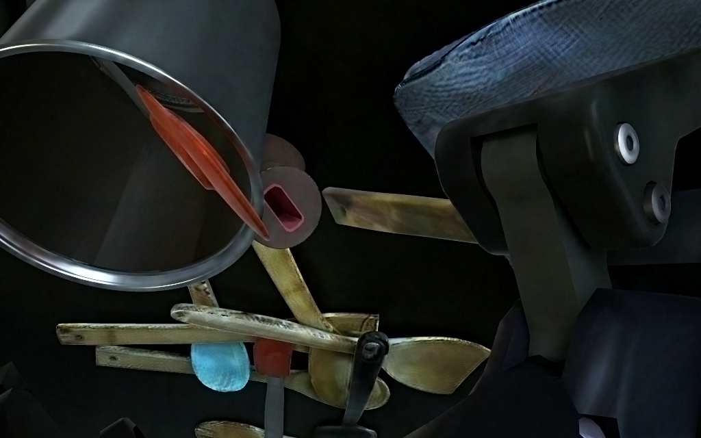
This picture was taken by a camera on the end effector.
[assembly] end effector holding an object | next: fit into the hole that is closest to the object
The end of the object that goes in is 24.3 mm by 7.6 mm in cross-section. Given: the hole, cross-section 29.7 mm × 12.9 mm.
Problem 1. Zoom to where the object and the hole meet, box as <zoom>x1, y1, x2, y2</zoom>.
<zoom>250, 100, 440, 290</zoom>
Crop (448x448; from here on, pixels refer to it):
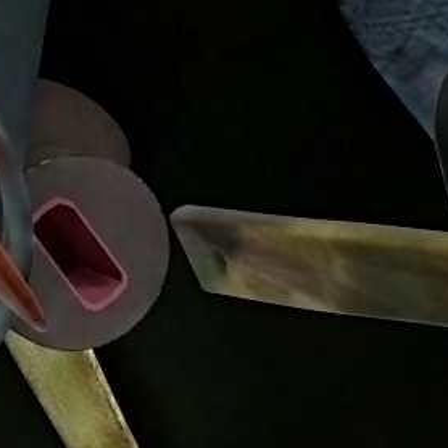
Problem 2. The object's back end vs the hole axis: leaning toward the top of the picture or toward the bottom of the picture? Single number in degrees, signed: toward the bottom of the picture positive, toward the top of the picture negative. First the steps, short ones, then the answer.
Leading end at (194, 248)
50 mm back along its center line: (281, 258)
If it were straight, that would be at (279, 275)
The difference has a component of 16.9 px toward the top of the picture
At about 4.29 px/mm, that's 16.9 / 4.29 = 3.9 mm
Its back end leans asin(3.9 / 50) = 4° that way, so its leading end points toward the bottom of the picture
So: -4
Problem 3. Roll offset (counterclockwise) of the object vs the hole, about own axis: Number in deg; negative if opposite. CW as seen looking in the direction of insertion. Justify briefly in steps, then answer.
Across its leading end, its midline runs from (175, 208) to (212, 287)
Matched to the hole, that would run from (168, 212) to (219, 282)
So it's rolled about 11° clockwise
So: -11
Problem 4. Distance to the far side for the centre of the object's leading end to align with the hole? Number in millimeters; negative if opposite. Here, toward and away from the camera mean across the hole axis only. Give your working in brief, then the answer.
Leading end at (194, 248), hole at (78, 253)
Gap along the axis ≈ 22.4 mm
Pushed straight in, it lands at (161, 237)
Its miss has a component of 73.1 px to the far side
Scale that way ≈ 3.41 px/mm
Offset = 73.1 / 3.41 = 21.4 mm
So: -21.4
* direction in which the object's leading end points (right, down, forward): [-0.43, -0.07, 0.90]
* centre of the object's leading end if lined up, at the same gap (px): (107, 265)
